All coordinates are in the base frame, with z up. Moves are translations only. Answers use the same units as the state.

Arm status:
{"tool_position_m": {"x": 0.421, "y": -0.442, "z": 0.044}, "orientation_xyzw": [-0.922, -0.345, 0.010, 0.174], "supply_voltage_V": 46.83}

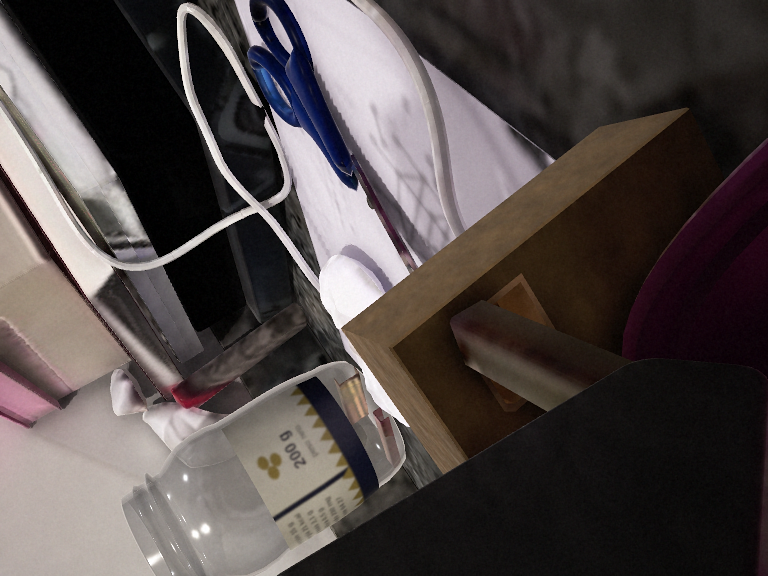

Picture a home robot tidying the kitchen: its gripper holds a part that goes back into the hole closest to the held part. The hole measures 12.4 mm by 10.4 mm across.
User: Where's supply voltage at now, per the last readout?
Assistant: 46.83 V

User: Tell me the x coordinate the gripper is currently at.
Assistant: 0.421 m
